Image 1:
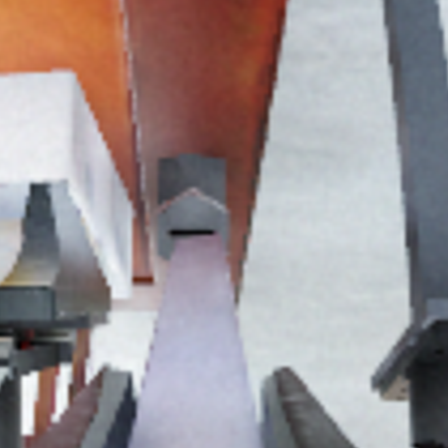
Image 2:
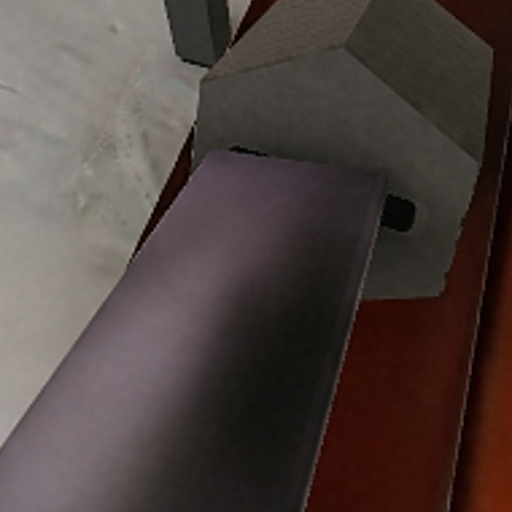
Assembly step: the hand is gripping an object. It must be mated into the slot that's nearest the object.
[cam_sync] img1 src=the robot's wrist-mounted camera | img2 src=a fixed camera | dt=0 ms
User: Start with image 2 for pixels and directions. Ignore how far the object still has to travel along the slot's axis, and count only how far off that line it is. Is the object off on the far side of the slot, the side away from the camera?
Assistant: No
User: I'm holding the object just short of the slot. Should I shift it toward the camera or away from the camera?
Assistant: I should shift it away from the camera.
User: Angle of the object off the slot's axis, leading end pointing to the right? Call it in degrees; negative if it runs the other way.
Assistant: -1.4
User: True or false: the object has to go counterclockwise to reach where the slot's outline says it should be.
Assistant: False.
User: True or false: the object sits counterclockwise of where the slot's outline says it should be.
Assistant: True.
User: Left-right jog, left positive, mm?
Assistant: -2.9 mm
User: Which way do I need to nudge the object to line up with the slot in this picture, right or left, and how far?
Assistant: Right, 2.9 mm
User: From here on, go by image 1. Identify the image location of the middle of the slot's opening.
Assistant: x=192, y=234
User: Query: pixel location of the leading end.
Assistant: x=198, y=239
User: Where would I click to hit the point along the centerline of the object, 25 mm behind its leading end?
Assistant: x=198, y=246
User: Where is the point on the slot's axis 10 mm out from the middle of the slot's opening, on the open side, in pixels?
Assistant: x=192, y=237
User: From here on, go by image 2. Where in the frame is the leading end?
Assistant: x=293, y=171
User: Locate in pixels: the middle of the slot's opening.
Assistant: x=316, y=187
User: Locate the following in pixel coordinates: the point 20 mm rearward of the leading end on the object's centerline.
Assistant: x=233, y=295
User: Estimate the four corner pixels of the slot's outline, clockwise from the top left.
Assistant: x=229, y=143, x=419, y=203, x=410, y=235, x=225, y=173
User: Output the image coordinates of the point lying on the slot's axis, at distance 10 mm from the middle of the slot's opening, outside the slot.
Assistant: x=291, y=240
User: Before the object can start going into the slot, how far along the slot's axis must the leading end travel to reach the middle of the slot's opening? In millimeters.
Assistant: 1.4 mm
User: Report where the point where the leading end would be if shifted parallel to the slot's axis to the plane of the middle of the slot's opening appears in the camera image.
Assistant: x=296, y=165
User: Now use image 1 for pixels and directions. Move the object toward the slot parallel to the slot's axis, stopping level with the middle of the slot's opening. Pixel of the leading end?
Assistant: x=198, y=239
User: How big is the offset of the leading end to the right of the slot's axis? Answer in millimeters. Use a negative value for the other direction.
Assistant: +2.5
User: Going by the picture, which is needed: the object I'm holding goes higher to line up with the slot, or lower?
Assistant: higher
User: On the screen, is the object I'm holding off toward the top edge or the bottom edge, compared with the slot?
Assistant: bottom
